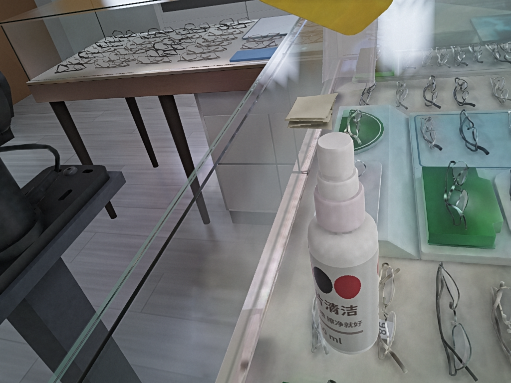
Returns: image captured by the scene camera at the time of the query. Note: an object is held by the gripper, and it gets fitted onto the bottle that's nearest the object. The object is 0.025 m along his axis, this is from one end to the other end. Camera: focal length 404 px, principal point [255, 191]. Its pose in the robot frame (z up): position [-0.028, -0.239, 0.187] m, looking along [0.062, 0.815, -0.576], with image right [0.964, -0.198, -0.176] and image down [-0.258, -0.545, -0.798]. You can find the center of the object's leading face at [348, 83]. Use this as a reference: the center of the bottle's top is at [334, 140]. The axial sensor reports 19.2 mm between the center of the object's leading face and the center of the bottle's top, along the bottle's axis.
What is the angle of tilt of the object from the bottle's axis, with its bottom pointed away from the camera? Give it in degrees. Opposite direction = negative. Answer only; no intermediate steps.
-7

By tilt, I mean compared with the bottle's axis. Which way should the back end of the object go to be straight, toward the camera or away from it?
Toward the camera, by 7°.

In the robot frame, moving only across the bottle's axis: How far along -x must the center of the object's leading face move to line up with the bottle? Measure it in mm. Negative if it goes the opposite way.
6.0

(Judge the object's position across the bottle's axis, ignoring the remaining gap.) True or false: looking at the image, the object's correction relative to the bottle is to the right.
False

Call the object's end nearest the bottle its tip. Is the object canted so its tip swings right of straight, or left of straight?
Left

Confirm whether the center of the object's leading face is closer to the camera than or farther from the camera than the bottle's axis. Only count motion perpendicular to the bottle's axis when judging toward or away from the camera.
farther

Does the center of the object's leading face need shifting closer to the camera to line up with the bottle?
yes

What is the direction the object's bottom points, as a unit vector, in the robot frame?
[-0.12, -0.09, -0.99]

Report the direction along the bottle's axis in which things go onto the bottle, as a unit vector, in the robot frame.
[0.00, 0.00, -1.00]
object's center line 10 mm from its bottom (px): [349, 50]
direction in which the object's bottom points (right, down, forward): [0.08, 0.87, 0.49]
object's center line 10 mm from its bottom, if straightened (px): [346, 52]
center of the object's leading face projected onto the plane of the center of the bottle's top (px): [350, 135]
